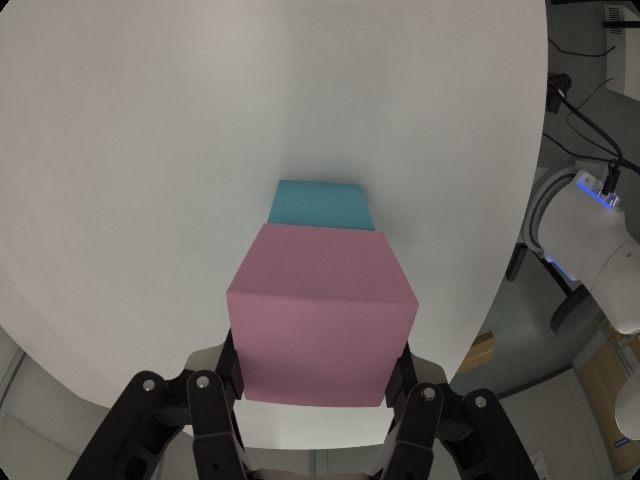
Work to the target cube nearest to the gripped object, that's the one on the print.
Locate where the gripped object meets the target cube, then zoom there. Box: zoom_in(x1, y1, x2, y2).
zoom_in(150, 120, 460, 430)
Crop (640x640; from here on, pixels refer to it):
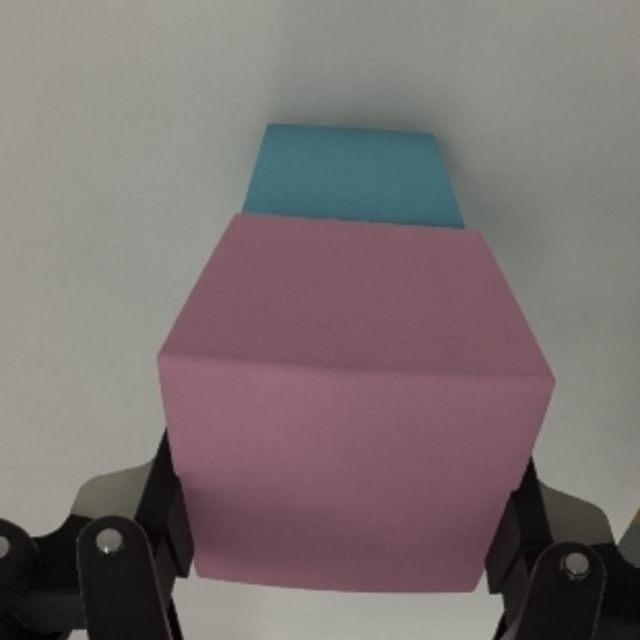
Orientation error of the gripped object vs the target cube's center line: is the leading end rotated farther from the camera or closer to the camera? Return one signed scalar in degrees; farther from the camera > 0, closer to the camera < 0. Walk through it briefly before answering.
If it were straight, the gripped object would be seen about 44° from end-on
It's seen about 32° from end-on
Its rear end leans 44 - 32 = 12° closer to the camera, so its leading end points farther from the camera
Answer: 12
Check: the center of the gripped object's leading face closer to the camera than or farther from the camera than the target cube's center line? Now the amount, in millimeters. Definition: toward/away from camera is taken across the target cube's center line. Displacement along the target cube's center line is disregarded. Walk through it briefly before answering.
Leading end at (349,327), target cube at (346,305)
Gap along the axis ≈ 15.6 mm
Pushed straight on, it lands at (349,289)
Its miss has a component of 16.8 px closer to the camera
Scale that way ≈ 2.63 px/mm
Offset = 16.8 / 2.63 = 6.4 mm
Answer: 6.4 mm closer
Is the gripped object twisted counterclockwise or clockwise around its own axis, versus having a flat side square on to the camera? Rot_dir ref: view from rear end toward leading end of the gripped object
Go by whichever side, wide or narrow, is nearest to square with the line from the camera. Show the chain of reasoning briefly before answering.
Across its leading end, its midline runs from (235,318) to (462,333)
Square to the camera, that would run from (235,323) to (463,328)
So it's rolled about 3° clockwise
Answer: clockwise
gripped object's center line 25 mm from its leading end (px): (348,386)
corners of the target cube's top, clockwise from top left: (238,212), (467,225), (430,376), (248,369)
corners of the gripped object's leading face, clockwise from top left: (233,210), (482,228), (444,418), (239,405)
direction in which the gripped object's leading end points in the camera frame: [0.01, -0.41, 0.91]
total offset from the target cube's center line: 6.4 mm
